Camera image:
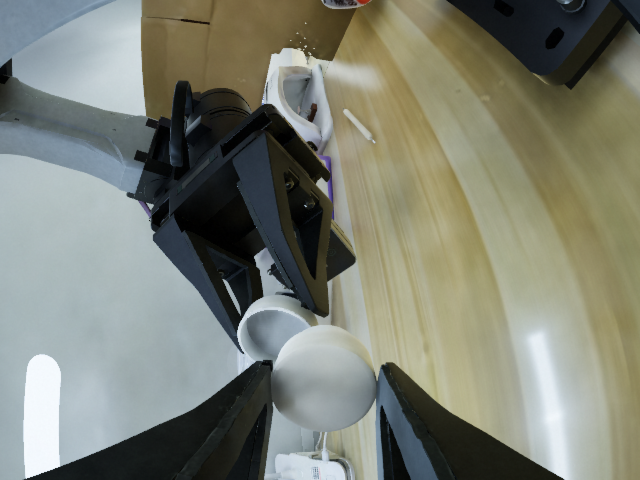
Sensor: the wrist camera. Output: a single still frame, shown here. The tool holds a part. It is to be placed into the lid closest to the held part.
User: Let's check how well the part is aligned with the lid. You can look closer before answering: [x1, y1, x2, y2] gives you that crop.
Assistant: [220, 190, 510, 480]
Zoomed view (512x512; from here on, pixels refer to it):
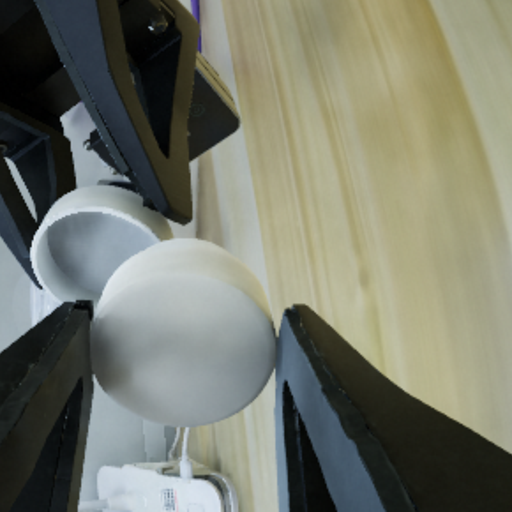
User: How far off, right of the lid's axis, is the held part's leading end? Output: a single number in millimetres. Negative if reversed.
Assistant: 20.1
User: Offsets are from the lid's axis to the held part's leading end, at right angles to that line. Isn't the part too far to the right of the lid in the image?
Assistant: Yes
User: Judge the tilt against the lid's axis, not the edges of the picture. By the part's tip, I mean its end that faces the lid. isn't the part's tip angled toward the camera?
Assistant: no
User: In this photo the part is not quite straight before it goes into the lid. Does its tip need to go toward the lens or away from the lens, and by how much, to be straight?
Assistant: Toward the lens, 14°
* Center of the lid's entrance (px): (100, 268)
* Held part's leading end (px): (185, 300)
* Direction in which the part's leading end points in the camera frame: [0.05, -0.06, 1.00]
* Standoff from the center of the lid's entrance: 8.1 mm
